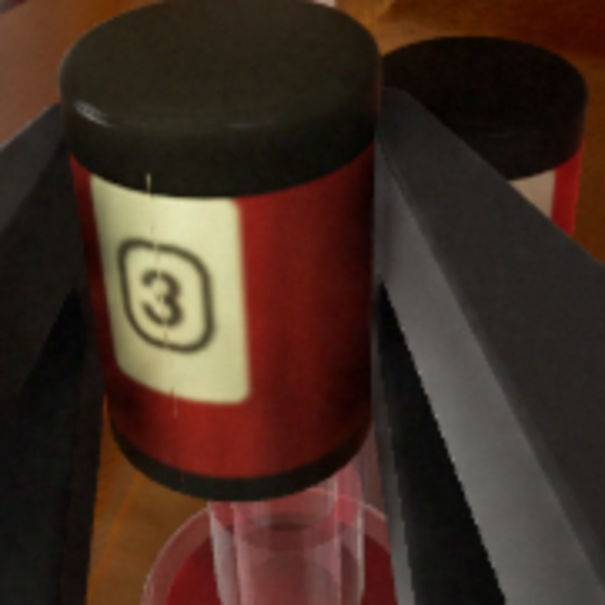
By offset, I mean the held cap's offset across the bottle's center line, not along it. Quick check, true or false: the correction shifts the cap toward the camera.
True
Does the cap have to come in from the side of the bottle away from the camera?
Yes
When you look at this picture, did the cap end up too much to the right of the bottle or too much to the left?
left
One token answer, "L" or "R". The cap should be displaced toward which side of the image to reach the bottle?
R
